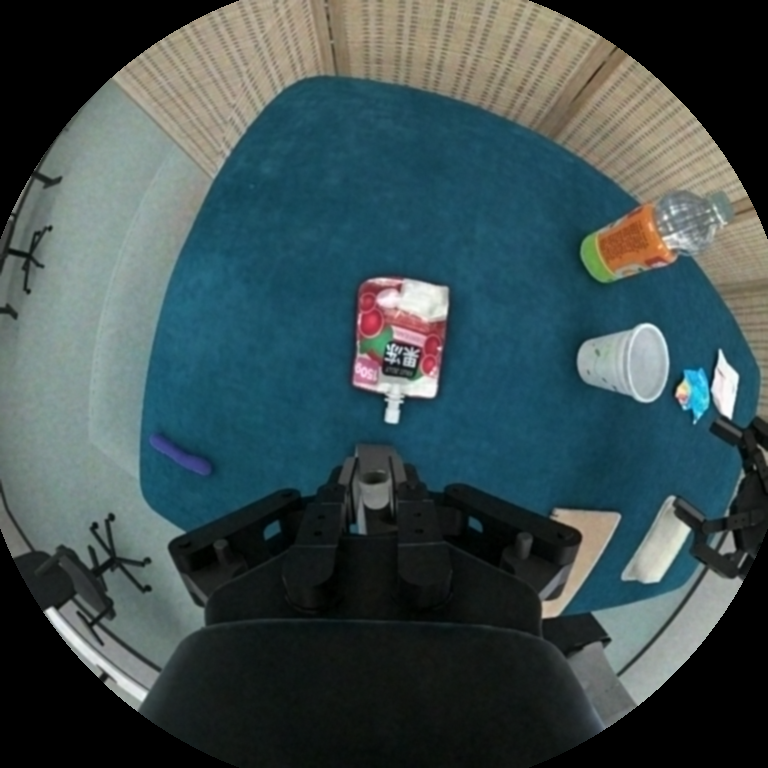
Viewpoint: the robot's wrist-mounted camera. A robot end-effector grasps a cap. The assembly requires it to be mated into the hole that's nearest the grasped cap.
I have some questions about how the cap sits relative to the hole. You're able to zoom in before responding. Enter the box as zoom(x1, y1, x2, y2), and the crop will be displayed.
zoom(310, 440, 430, 560)
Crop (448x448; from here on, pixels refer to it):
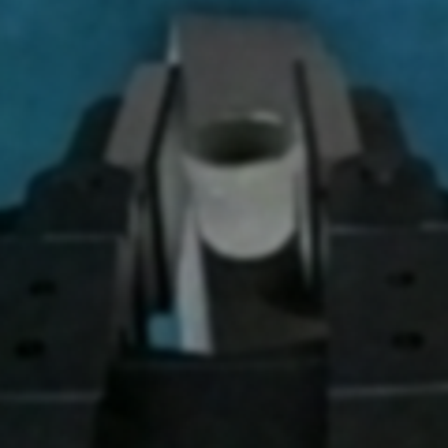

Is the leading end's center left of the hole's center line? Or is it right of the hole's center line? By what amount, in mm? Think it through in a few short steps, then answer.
Leading end at (248, 235), hole at (319, 282)
Gap along the axis ≈ 4.7 mm
Pushed straight in, it lands at (245, 261)
Its miss has a component of 76.0 px left
Scale that way ≈ 6.67 px/mm
Offset = 76.0 / 6.67 = 11.4 mm
Answer: left, 11.4 mm

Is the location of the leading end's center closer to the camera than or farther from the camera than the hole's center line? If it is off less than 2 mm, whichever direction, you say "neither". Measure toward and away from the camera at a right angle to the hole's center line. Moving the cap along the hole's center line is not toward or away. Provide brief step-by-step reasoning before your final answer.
Leading end at (248, 235), hole at (319, 282)
Gap along the axis ≈ 4.7 mm
Pushed straight in, it lands at (245, 261)
Its miss has a component of 13.6 px farther from the camera
Scale that way ≈ 3.29 px/mm
Offset = 13.6 / 3.29 = 4.1 mm
Answer: farther

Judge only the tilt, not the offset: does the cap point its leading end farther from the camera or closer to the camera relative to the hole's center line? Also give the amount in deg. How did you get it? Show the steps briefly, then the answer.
If it were straight, the cap would be seen about 61° from end-on
It's seen about 56° from end-on
Its tail end leans 61 - 56 = 5° closer to the camera, so its leading end points farther from the camera
Answer: farther, 5°
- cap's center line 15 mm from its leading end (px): (241, 150)
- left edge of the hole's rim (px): (249, 275)
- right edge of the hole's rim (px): (390, 288)
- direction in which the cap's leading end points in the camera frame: [0.06, 0.98, 0.17]
